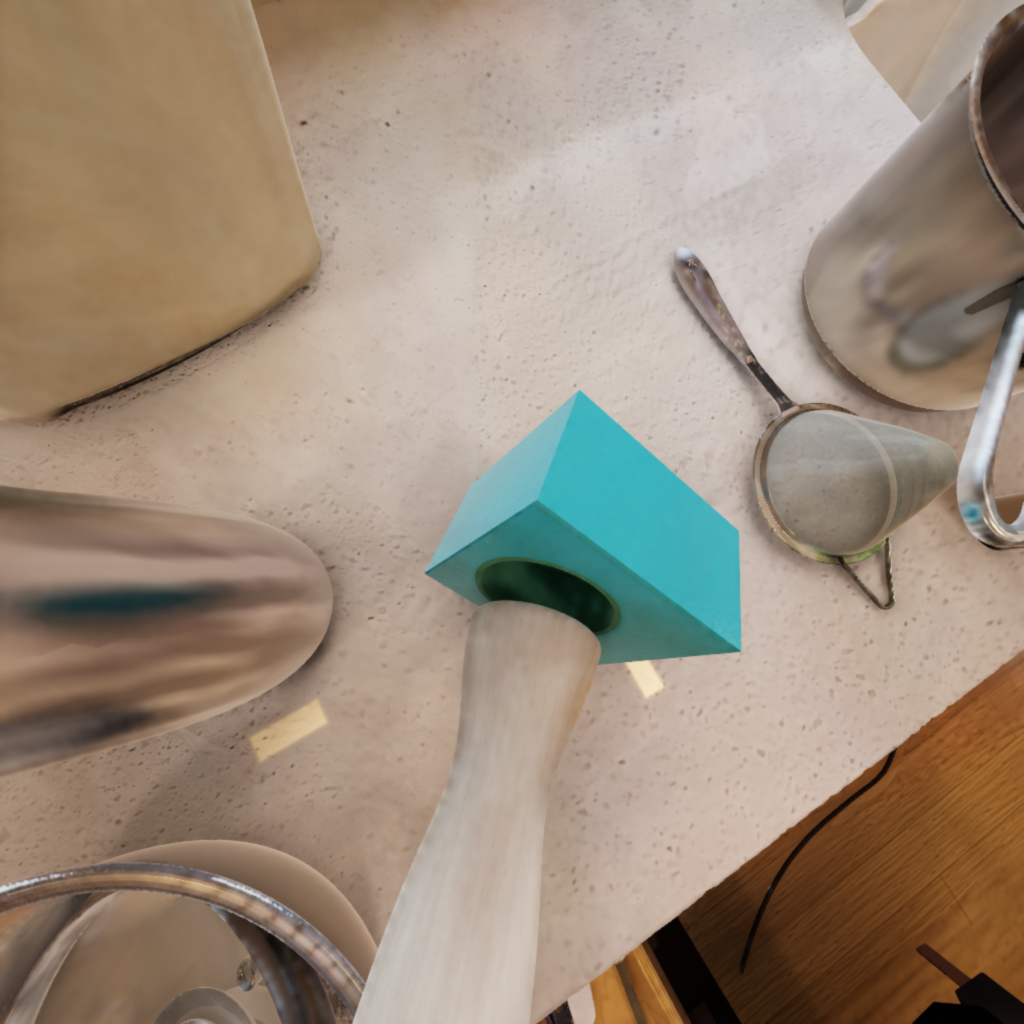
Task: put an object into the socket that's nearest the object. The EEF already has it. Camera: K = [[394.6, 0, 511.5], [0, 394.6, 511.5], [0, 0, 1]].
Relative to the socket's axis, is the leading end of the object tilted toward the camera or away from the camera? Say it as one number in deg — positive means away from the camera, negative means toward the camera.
0

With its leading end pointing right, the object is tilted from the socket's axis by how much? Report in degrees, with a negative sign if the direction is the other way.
-3

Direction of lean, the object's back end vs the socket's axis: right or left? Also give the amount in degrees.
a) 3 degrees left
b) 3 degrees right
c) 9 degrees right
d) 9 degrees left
b

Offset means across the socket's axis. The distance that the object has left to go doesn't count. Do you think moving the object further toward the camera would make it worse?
No

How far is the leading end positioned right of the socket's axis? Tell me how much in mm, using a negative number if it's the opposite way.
0

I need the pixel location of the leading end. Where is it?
(536, 628)

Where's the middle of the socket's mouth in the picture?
(544, 600)

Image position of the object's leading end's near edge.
(544, 602)

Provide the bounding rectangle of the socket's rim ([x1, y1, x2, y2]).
[480, 560, 614, 633]

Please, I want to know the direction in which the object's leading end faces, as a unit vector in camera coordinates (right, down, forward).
[0.27, -0.76, 0.59]

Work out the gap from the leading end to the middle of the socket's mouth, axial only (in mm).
7 mm

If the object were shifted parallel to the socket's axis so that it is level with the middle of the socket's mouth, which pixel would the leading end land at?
(541, 610)
